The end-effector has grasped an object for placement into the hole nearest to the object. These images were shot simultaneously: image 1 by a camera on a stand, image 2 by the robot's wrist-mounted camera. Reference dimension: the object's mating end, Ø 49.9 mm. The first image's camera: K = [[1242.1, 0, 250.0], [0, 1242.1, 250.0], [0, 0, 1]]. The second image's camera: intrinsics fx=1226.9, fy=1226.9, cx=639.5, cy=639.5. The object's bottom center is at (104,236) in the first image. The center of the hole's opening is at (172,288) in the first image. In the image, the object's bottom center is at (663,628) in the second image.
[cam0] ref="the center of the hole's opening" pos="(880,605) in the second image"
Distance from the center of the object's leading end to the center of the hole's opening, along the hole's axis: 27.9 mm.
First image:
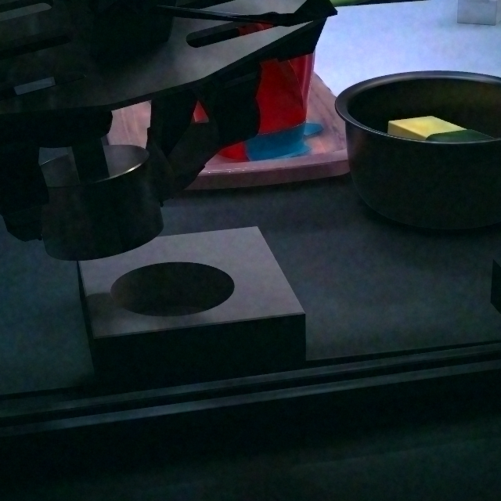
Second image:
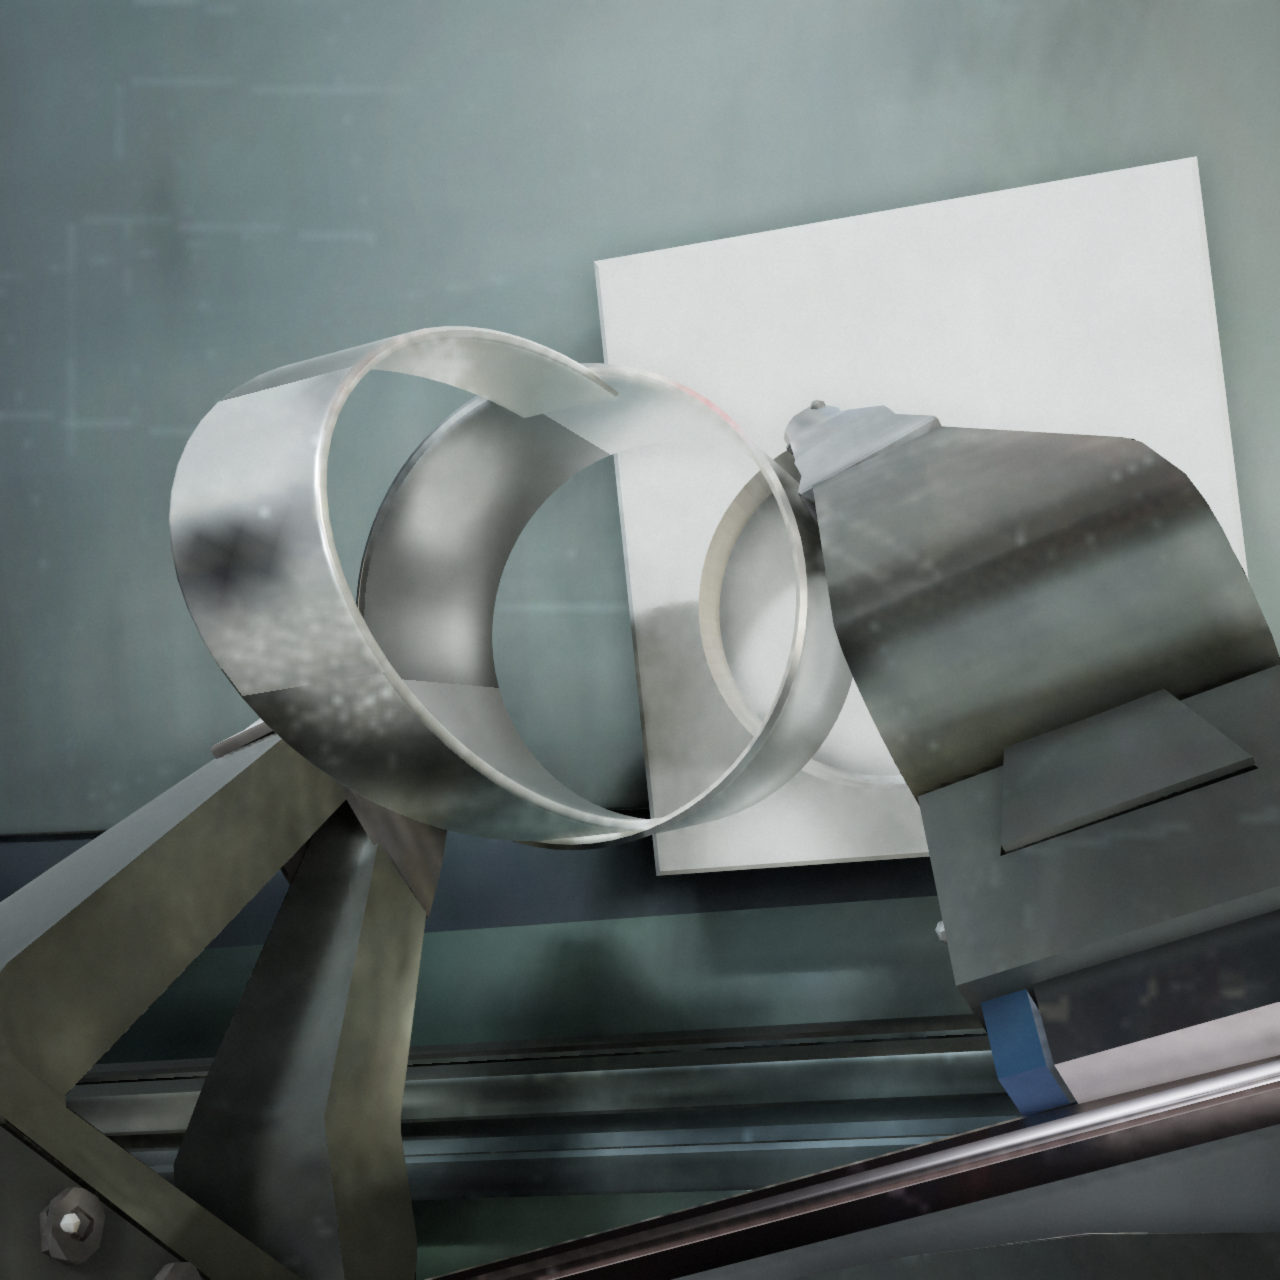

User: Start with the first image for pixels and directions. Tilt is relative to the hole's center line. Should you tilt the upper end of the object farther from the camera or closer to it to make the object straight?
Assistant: closer
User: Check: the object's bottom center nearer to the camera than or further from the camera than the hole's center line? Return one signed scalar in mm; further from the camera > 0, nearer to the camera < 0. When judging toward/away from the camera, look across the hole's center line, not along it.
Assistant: -3.9
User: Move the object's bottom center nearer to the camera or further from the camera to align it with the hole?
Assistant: Further
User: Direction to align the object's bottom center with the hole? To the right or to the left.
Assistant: Right
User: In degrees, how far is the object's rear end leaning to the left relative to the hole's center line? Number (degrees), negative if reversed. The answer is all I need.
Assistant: +8
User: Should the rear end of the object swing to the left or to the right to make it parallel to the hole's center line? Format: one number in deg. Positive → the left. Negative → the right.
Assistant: -8
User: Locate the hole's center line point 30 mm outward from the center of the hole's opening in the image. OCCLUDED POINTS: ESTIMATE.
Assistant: (168,223)
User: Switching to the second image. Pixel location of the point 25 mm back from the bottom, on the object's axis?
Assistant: (588,609)
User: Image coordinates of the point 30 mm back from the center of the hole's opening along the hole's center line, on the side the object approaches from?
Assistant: (878,593)
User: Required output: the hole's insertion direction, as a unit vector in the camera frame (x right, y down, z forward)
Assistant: [0.20, 0.02, 0.98]
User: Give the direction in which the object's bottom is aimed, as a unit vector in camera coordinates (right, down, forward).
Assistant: [0.34, 0.08, 0.94]
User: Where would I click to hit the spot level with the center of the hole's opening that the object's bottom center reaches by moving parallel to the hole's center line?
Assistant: (697,634)
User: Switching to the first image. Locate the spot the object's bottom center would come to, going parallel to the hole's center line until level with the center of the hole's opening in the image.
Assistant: (109,296)
